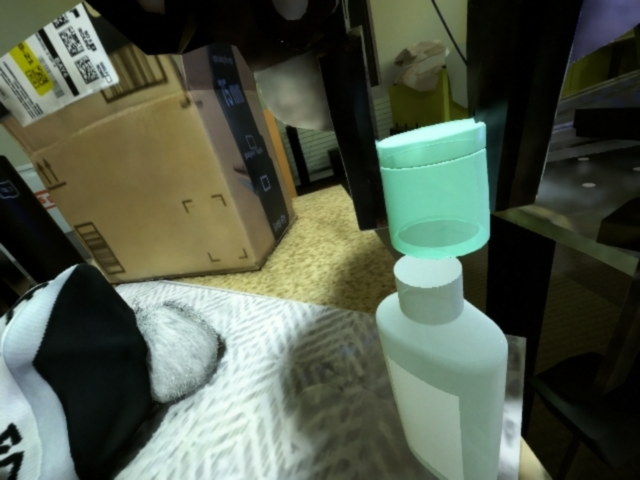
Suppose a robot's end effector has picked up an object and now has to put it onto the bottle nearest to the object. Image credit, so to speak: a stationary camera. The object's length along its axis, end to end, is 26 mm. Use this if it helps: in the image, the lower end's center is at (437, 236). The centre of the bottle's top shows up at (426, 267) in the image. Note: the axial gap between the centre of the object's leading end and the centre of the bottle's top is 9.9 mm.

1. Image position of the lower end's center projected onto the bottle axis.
(422, 236)
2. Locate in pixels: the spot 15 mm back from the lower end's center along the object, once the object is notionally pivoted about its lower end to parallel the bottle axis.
(432, 179)
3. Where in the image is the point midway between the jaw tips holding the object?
(431, 196)
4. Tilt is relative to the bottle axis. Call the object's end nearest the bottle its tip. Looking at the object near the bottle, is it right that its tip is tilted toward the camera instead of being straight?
Yes
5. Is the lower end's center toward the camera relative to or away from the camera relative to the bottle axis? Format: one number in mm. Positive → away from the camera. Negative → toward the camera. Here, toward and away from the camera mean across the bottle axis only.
-0.9
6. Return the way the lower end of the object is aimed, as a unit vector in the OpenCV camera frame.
[0.25, 0.89, 0.39]
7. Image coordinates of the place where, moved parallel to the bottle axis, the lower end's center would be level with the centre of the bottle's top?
(439, 268)
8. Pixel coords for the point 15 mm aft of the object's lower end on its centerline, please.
(431, 179)
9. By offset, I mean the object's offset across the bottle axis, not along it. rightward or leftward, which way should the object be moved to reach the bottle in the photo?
leftward
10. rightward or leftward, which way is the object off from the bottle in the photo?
rightward
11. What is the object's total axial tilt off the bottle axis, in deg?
3
